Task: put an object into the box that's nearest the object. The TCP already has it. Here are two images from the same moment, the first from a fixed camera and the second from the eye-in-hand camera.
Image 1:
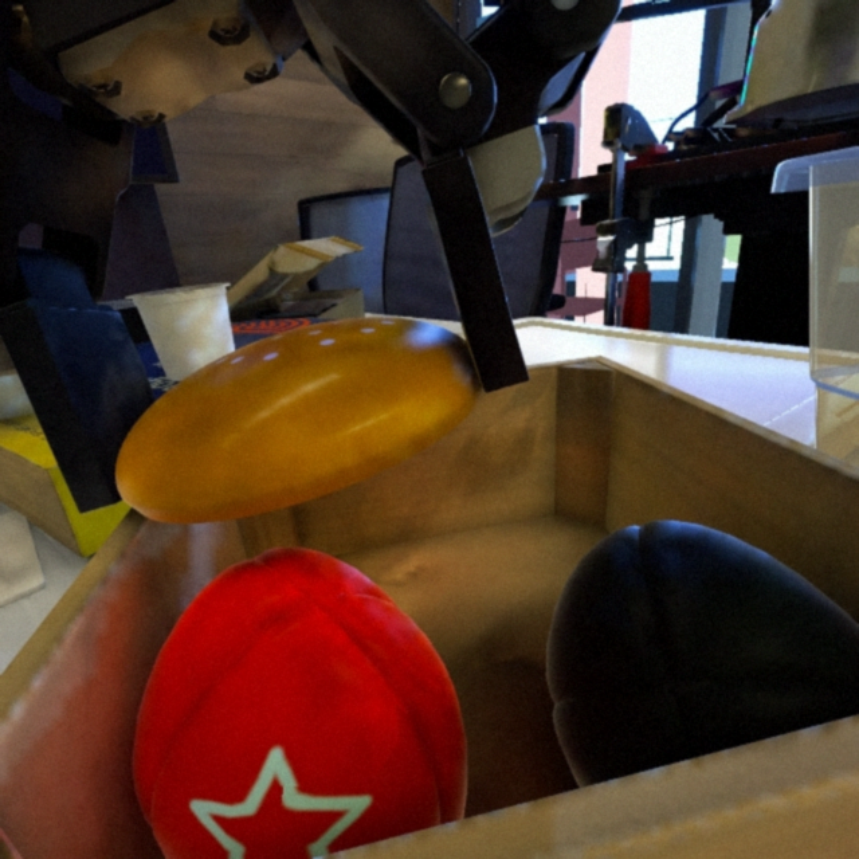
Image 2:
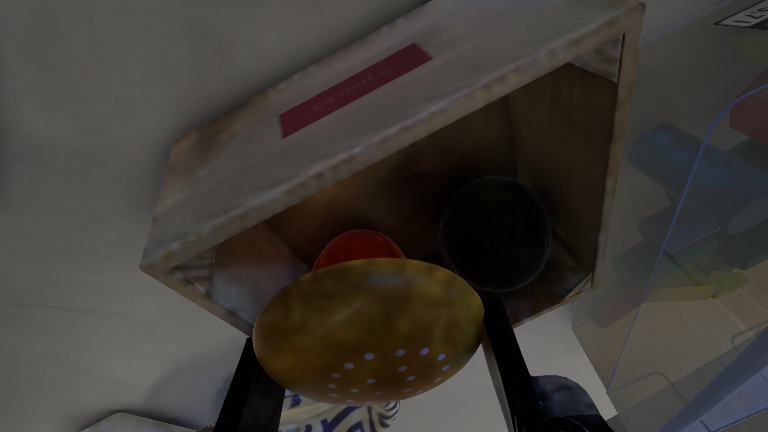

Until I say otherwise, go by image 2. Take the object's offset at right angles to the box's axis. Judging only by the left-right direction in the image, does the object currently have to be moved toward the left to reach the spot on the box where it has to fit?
No
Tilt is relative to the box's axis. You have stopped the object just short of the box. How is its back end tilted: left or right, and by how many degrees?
Left, 10°
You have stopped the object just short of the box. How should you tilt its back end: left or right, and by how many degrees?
Right, 10°
